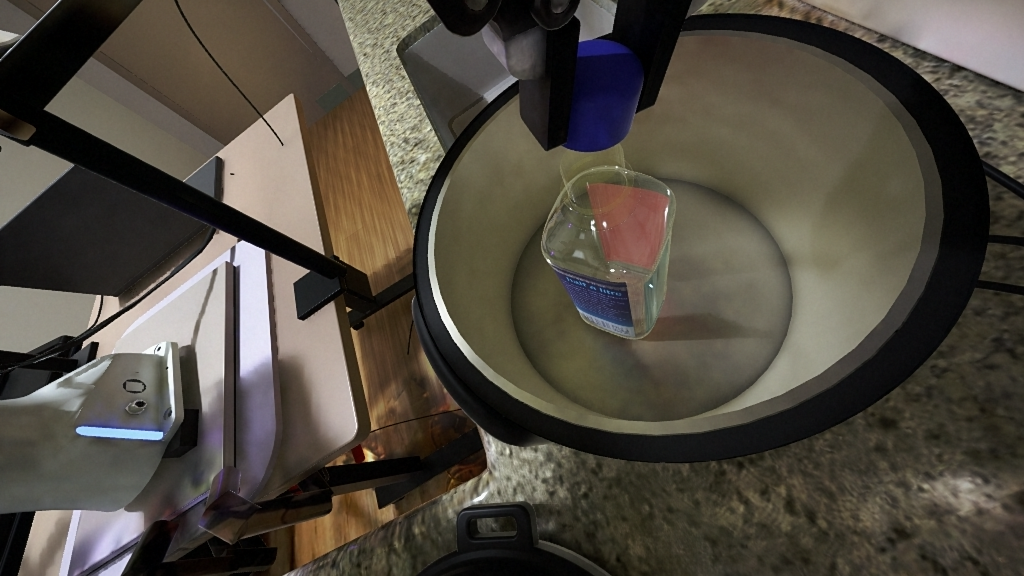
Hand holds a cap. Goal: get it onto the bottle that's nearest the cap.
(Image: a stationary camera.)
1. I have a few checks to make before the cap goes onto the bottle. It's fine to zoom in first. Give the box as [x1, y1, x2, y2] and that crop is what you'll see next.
[490, 40, 660, 210]
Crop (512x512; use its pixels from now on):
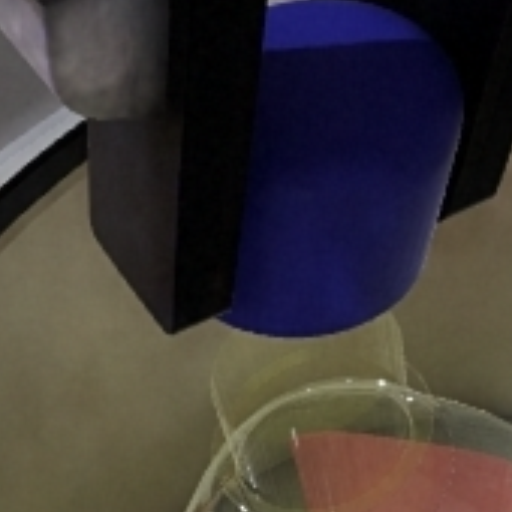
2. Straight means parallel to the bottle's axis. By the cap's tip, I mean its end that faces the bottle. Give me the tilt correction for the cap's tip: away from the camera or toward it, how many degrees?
Toward the camera, 3°
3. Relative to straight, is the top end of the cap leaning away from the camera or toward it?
It leans 3 degrees toward the camera.
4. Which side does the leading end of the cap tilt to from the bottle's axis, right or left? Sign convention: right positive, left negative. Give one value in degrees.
-16
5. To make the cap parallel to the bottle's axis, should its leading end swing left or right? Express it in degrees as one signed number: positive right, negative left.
16
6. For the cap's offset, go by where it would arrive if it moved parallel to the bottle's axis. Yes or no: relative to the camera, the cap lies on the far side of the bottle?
Yes
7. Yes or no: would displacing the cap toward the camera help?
Yes
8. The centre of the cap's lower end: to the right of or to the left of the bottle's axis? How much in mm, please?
right, 2.0 mm
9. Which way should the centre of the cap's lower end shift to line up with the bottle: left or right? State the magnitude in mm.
left, 2.0 mm
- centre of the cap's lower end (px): (293, 240)
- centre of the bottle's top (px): (303, 363)
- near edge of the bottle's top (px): (318, 436)
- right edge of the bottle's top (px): (401, 331)
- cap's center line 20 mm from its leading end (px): (318, 75)
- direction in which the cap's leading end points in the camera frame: [0.09, 0.37, 0.92]
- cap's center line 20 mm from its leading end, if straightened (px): (262, 84)
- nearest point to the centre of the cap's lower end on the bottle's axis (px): (281, 268)
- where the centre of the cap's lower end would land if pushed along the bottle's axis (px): (313, 337)
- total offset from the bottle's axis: 4.3 mm
